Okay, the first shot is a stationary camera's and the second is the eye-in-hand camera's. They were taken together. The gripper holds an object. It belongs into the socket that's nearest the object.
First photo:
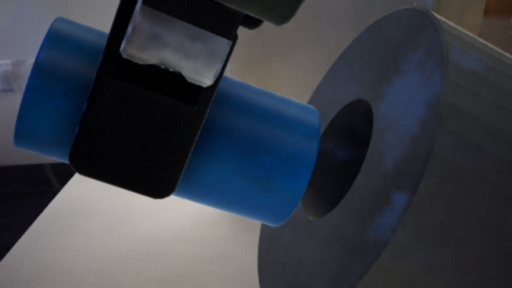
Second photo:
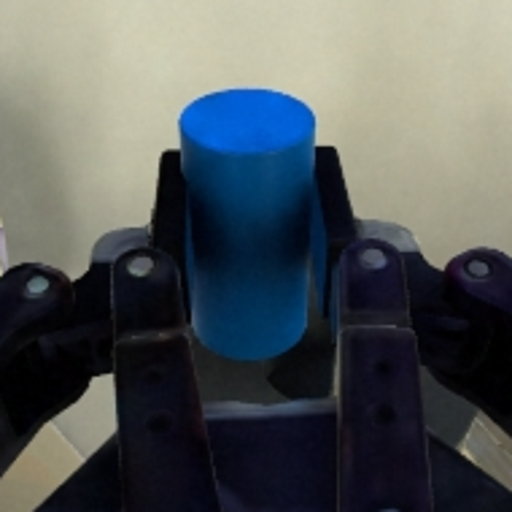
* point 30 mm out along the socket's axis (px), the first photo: [235, 112]
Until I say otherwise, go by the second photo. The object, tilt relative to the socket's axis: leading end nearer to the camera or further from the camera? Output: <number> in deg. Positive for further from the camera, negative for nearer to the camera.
-6
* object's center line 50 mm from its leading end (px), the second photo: [247, 156]
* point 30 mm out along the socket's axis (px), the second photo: [330, 282]
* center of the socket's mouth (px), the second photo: [324, 355]
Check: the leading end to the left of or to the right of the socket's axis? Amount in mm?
left, 20.0 mm
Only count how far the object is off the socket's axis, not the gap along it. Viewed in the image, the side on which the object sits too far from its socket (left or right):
Left
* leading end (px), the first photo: [293, 166]
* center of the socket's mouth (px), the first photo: [335, 158]
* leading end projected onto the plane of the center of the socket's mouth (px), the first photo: [353, 192]
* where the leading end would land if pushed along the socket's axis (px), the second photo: [250, 357]
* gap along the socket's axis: 16.5 mm
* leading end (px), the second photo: [249, 320]
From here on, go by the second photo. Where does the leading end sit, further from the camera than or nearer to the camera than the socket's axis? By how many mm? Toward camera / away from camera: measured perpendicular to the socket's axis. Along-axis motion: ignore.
nearer, 1.5 mm
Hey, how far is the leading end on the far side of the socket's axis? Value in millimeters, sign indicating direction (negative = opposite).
-1.5
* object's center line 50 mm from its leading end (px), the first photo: [82, 96]
